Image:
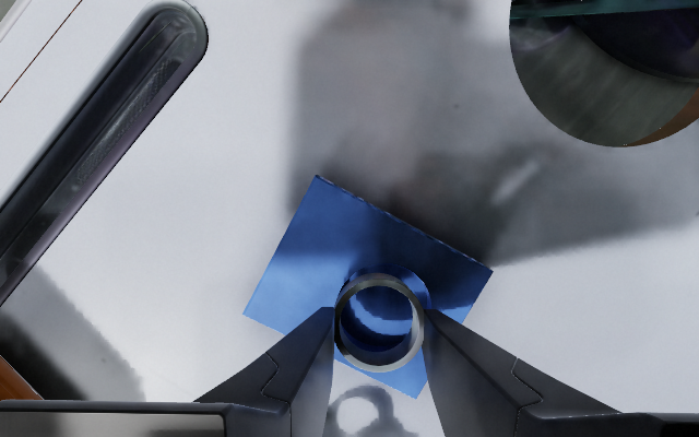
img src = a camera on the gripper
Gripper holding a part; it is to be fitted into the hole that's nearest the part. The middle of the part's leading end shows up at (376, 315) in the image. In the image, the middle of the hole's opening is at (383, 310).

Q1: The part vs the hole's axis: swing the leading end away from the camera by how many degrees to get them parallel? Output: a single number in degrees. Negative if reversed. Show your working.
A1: If it were straight, the part would be seen about 24° from end-on
It's seen about 16° from end-on
Its tail end leans 24 - 16 = 8° closer to the camera, so its leading end points farther from the camera
Answer: -8
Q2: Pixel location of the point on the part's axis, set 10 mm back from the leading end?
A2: (379, 325)
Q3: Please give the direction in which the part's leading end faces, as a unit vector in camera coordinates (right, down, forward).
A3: [0.00, -0.01, 1.00]
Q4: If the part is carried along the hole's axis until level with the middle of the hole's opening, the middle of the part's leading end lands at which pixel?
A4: (375, 311)
